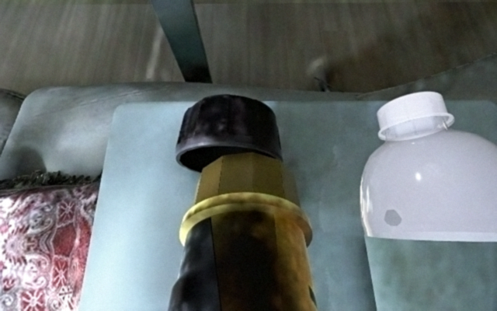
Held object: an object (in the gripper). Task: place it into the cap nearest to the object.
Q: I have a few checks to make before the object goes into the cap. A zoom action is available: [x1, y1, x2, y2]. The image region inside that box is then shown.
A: [150, 81, 380, 311]
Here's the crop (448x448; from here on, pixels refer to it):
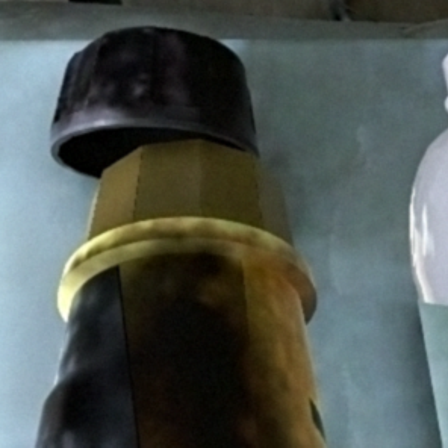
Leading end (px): (188, 209)
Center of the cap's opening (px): (155, 162)
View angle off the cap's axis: 73°
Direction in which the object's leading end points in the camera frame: [0.00, -0.67, 0.74]
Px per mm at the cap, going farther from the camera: 1.2
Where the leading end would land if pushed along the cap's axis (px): (189, 163)
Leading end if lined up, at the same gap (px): (153, 208)

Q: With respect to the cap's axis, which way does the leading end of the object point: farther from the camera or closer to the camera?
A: Farther

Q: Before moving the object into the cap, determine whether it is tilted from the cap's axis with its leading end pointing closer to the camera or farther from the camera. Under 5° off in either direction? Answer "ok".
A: Farther
